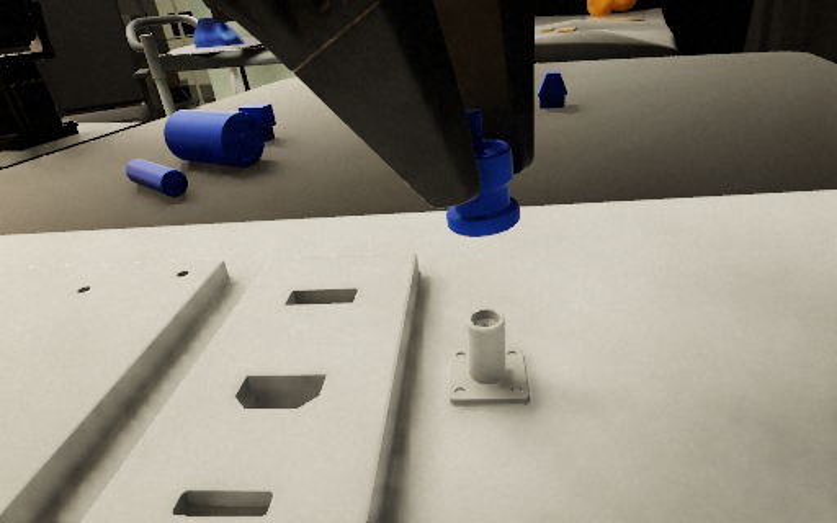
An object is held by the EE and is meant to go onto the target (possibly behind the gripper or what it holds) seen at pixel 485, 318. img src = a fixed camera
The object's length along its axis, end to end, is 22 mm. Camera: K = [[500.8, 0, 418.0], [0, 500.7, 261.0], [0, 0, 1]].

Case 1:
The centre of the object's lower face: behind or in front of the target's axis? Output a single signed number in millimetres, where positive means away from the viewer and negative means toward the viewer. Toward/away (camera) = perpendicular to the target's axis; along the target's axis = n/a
2.6
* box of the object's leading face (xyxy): [448, 208, 520, 237]
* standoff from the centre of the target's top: 21.7 mm
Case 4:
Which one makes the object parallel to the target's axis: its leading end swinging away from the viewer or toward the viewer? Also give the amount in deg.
1° away
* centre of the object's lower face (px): (483, 222)
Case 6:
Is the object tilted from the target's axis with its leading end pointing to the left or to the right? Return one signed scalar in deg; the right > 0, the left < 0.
4
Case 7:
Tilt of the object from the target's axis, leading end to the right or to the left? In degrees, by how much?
4° right
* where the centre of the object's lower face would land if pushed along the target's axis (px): (487, 311)
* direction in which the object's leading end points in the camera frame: [0.17, 0.88, 0.44]
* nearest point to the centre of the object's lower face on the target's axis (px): (482, 227)
